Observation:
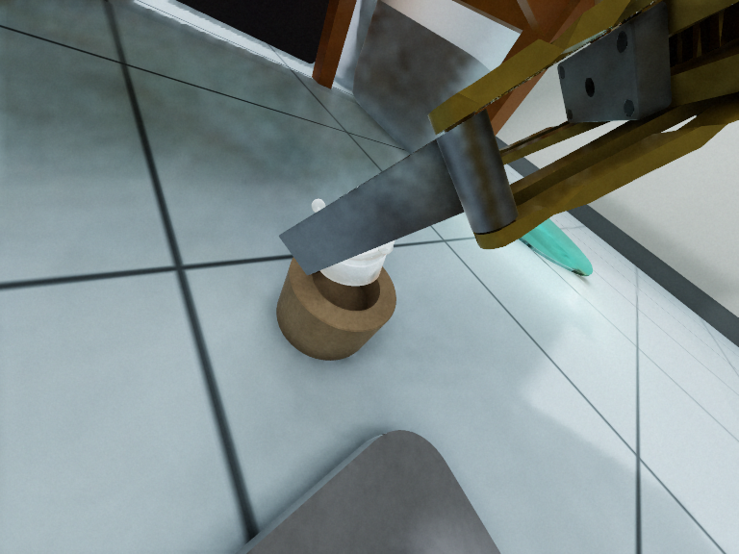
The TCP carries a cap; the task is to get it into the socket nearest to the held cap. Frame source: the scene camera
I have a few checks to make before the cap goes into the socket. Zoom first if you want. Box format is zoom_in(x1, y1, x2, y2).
zoom_in(270, 210, 400, 340)
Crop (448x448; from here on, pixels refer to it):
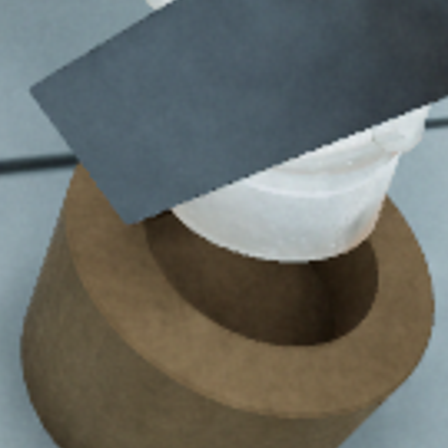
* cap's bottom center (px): [271, 187]
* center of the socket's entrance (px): [267, 239]
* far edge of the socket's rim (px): [307, 172]
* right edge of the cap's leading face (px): [375, 224]
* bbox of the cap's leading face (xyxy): [158, 126, 378, 262]
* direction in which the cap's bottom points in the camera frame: [-0.23, 0.76, 0.61]
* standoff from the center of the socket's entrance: 9.5 mm
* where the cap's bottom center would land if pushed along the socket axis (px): [251, 221]

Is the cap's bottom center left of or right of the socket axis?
left

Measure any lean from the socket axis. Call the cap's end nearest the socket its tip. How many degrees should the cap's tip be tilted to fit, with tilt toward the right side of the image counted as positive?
-14°

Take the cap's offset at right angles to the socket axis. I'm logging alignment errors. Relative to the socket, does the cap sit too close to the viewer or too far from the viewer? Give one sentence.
It sits too far from the viewer.

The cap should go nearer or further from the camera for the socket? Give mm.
Nearer, 1.9 mm.

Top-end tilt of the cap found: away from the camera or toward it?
The top end is tilted 3° away from the camera.

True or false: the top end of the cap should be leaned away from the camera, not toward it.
False
